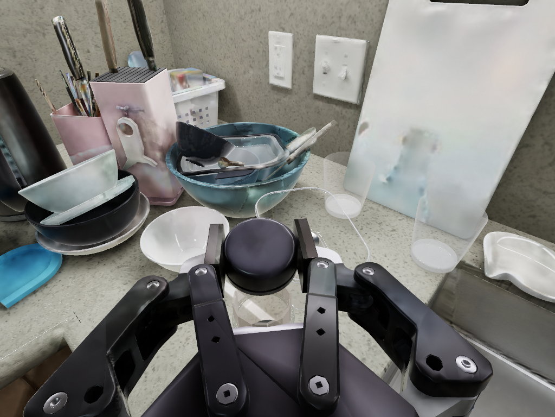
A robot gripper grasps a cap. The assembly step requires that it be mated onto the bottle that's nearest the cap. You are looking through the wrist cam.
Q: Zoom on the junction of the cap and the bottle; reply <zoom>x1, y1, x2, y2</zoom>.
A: <zoom>200, 200, 350, 350</zoom>
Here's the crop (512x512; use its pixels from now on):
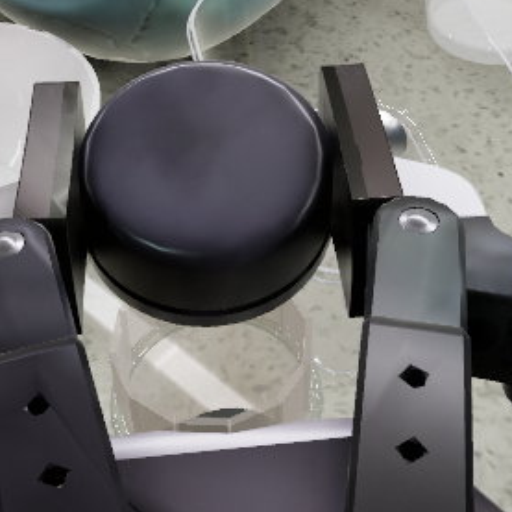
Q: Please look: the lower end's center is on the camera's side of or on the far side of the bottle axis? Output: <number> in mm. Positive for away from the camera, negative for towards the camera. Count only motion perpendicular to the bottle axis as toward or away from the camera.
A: 6.2
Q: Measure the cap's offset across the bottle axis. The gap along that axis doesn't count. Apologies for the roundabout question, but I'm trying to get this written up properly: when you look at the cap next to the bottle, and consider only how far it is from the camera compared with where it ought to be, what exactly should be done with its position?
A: Move it closer to the camera
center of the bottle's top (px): [212, 335]
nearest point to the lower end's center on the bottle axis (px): [206, 241]
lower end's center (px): [208, 213]
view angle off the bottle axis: 37°
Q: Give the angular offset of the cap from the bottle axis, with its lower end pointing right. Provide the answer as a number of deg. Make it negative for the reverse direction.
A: -1
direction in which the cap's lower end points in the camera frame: [-0.02, 0.68, 0.74]
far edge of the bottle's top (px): [207, 257]
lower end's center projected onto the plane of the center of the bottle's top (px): [213, 306]
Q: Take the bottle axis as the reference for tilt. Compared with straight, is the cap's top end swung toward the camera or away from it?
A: The top end is swung toward the camera.
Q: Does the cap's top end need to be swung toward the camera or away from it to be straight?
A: The top end needs to be swung away from the camera.
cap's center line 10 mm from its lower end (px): [207, 178]
